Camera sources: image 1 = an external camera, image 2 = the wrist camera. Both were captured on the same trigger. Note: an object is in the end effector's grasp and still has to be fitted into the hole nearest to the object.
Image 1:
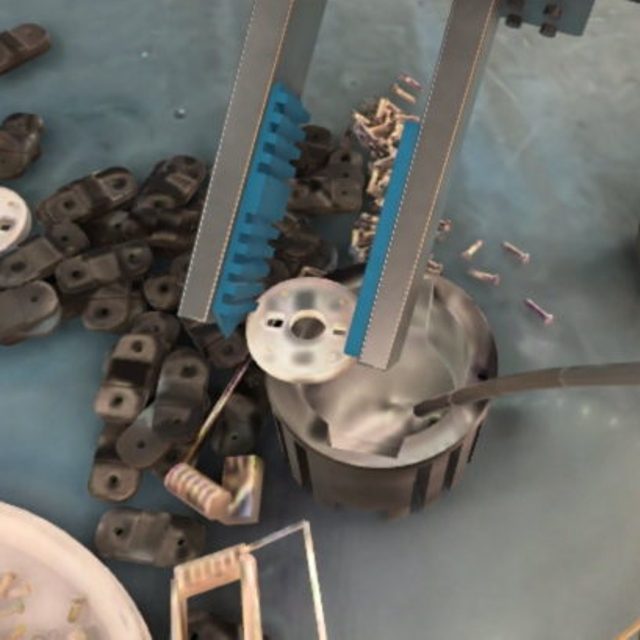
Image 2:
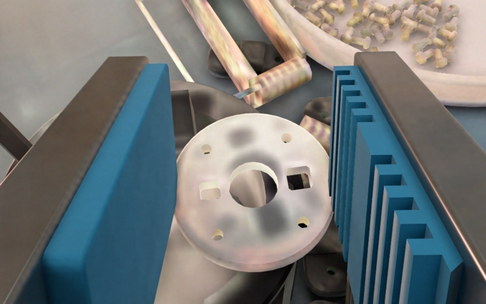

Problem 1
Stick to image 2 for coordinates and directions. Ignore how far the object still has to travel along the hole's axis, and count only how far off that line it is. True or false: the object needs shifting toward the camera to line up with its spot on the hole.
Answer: False
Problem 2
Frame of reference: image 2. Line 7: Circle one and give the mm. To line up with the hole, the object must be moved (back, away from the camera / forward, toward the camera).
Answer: Back, away from the camera, 3.2 mm
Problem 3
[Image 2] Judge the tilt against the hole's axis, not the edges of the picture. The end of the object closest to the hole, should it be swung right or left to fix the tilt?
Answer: It should be swung left.
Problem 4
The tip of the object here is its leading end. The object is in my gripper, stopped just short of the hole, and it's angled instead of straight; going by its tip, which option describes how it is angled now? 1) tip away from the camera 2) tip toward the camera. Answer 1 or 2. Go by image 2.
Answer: 1
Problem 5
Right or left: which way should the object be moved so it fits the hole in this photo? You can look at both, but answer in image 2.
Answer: left
